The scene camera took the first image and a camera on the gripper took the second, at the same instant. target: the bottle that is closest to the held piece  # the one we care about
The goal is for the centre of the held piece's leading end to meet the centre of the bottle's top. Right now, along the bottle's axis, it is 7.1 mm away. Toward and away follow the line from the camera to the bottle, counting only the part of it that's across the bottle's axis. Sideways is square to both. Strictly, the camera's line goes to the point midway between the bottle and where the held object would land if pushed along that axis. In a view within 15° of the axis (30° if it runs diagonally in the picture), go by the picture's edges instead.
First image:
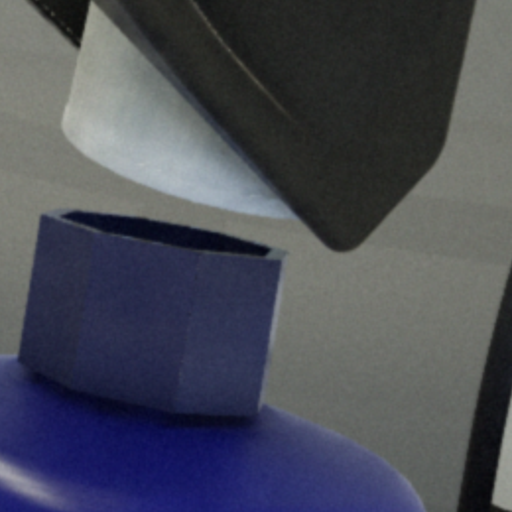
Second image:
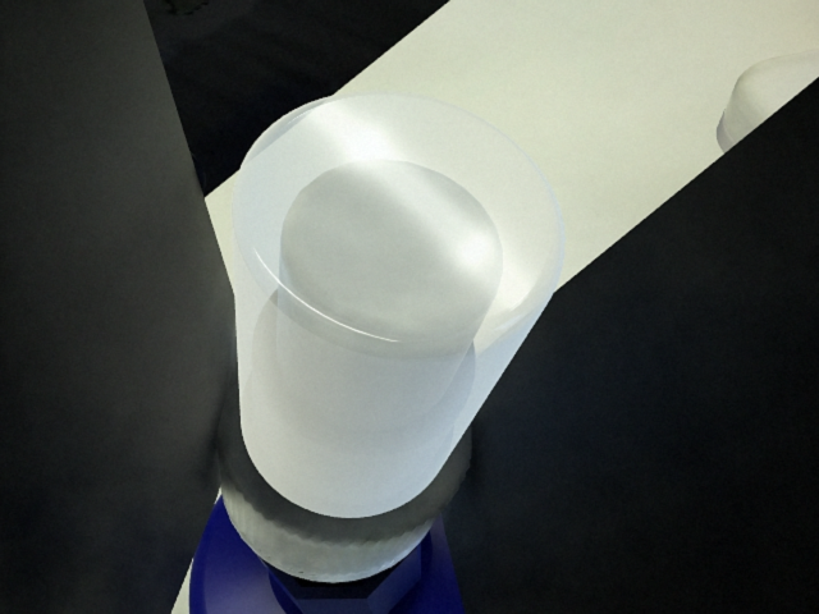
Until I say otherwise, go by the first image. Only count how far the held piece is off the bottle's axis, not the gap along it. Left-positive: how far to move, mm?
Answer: 3 mm
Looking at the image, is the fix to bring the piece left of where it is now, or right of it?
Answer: The fix is to bring it left.
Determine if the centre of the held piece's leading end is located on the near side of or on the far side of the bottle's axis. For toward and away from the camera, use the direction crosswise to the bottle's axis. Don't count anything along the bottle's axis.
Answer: far side
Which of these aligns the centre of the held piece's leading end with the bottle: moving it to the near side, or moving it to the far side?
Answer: near side
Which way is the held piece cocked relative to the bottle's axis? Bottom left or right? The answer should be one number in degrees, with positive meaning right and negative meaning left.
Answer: -4
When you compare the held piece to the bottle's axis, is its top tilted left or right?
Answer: right
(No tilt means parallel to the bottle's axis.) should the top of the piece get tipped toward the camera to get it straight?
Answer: no
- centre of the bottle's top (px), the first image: (165, 232)
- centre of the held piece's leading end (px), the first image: (216, 157)
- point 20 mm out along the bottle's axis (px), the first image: (201, 7)
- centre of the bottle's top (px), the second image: (336, 514)
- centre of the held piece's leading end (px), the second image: (335, 464)
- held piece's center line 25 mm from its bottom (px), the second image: (359, 375)
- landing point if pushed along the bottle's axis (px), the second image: (343, 487)
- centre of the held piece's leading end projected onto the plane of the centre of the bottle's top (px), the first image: (203, 237)
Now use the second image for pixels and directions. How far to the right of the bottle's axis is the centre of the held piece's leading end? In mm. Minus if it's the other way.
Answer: 2
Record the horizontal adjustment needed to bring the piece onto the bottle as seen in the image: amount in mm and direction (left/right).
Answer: 2 mm left
